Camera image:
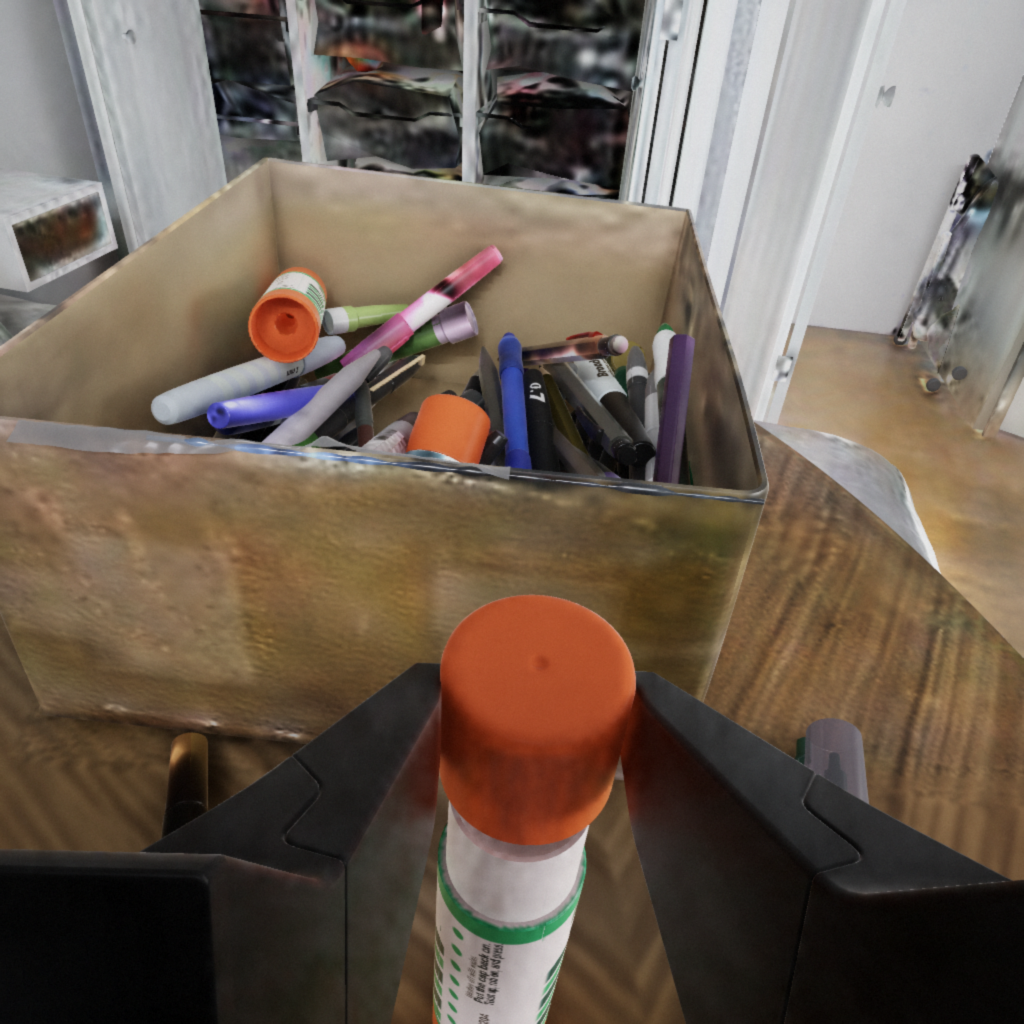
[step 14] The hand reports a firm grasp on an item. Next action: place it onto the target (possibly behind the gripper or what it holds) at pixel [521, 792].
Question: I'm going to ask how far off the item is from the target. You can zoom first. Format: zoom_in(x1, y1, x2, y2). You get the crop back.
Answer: zoom_in(330, 600, 720, 990)
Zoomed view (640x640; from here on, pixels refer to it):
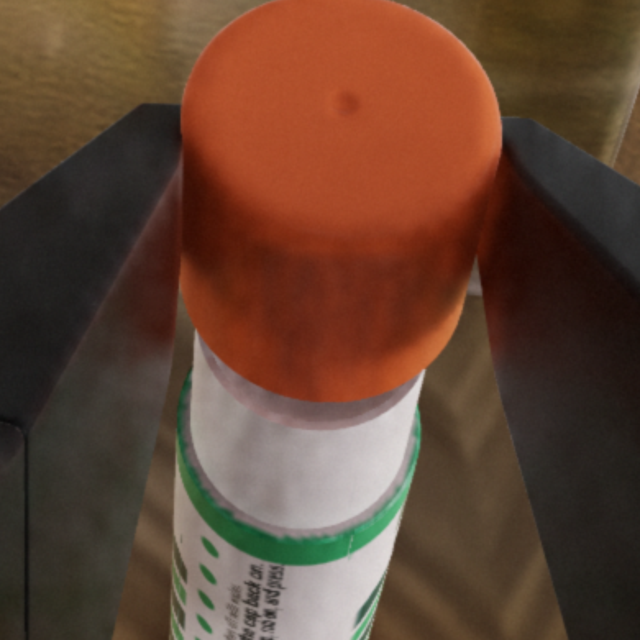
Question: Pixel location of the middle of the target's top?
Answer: (314, 315)
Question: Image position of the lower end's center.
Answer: (322, 264)
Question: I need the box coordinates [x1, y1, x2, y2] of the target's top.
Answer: [195, 214, 432, 430]
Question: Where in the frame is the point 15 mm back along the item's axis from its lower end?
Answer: (335, 164)
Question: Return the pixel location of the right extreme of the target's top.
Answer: (433, 335)
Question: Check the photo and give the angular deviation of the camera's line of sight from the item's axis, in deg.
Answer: 32
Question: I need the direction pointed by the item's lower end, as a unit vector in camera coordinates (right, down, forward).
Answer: [-0.06, 0.76, 0.64]
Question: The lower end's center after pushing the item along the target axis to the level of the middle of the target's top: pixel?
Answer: (312, 330)
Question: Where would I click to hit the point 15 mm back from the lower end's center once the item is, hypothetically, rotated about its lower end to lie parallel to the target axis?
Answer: (338, 158)
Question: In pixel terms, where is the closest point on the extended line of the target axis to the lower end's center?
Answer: (324, 249)
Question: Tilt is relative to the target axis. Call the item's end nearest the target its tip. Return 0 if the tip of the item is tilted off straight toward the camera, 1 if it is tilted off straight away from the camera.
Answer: 1
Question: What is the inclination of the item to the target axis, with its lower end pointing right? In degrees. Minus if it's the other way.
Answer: 1
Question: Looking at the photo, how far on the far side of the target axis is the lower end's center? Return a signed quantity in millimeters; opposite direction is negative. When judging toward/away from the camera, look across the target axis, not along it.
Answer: -1.6
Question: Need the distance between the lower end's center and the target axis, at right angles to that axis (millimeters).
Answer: 1.6
